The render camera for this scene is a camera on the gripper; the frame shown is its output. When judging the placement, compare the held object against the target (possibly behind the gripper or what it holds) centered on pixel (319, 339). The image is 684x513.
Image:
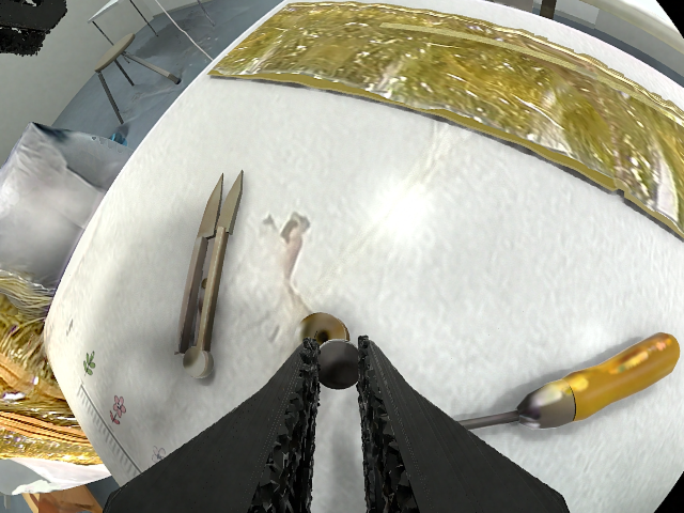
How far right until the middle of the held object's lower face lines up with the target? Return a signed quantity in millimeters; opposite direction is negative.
-15
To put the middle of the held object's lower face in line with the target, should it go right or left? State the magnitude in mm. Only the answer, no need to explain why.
Left, 15 mm
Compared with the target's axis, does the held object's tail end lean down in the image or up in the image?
Down
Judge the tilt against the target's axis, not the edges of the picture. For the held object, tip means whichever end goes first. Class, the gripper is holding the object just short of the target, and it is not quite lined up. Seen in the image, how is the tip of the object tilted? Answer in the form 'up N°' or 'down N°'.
up 15°
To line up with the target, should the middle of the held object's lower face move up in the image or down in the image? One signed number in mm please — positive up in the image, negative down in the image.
10
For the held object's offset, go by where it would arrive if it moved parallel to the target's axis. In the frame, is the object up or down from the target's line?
It's down from the line in the frame.
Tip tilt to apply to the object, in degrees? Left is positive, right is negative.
-13°
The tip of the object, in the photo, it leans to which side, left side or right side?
left
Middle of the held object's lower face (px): (338, 362)
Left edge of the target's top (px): (293, 339)
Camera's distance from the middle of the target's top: 13.5 cm
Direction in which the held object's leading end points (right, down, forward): [0.00, 0.09, 1.00]
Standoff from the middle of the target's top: 25 mm
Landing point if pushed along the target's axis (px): (352, 363)
